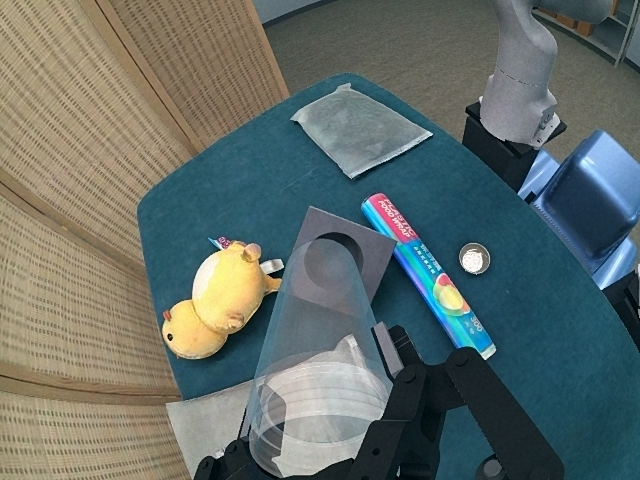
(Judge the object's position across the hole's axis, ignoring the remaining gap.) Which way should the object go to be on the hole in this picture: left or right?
right

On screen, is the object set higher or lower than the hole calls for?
higher

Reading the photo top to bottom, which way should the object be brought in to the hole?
Toward the bottom

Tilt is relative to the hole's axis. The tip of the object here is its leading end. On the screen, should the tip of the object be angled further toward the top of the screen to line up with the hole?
No
